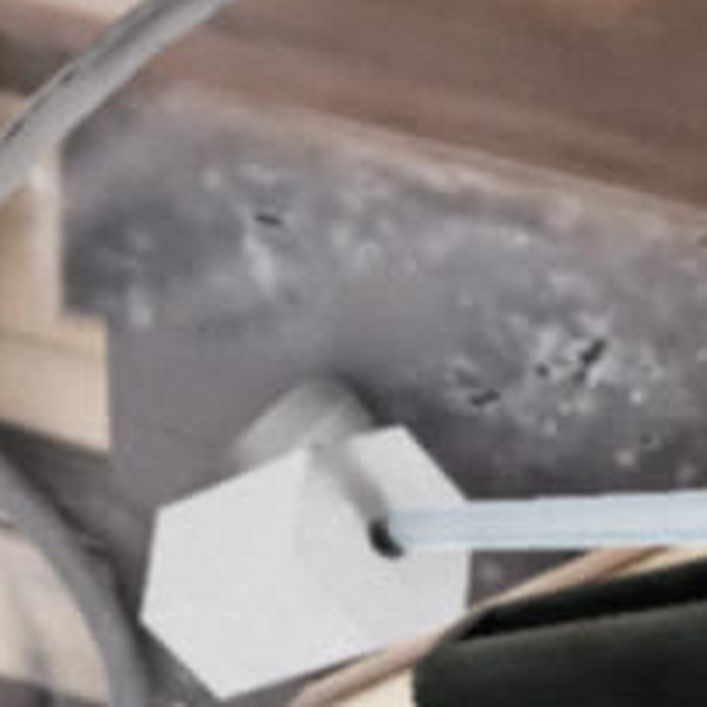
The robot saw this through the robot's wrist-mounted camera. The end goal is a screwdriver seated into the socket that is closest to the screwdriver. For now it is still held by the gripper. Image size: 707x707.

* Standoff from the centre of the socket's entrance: 3.4 mm
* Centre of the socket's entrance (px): [389, 534]
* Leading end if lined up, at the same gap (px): [401, 529]
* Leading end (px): [402, 528]
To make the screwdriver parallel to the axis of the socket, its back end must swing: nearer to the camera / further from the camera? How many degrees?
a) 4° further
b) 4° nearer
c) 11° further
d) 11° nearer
c
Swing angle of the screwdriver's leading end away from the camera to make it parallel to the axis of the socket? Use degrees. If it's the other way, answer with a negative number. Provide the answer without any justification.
-11
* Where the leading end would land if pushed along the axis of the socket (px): [389, 532]
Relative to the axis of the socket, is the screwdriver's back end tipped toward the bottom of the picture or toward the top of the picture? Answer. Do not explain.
Down
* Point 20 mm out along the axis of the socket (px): [466, 506]
